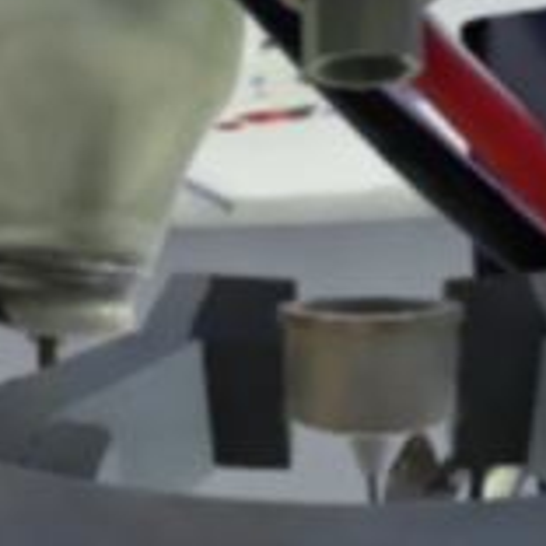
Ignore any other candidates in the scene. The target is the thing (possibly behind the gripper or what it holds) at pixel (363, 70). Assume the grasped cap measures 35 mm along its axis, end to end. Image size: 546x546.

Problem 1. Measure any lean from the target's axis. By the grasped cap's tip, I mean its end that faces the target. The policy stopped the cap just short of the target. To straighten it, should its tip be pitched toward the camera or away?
Its tip should be pitched away from the camera.

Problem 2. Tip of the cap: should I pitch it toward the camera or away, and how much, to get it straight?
Away, 7°
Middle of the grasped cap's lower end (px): (370, 306)
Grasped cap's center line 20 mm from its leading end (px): (371, 479)
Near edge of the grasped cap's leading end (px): (370, 318)
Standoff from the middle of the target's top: 26.3 mm
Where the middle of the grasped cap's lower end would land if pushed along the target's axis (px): (362, 75)
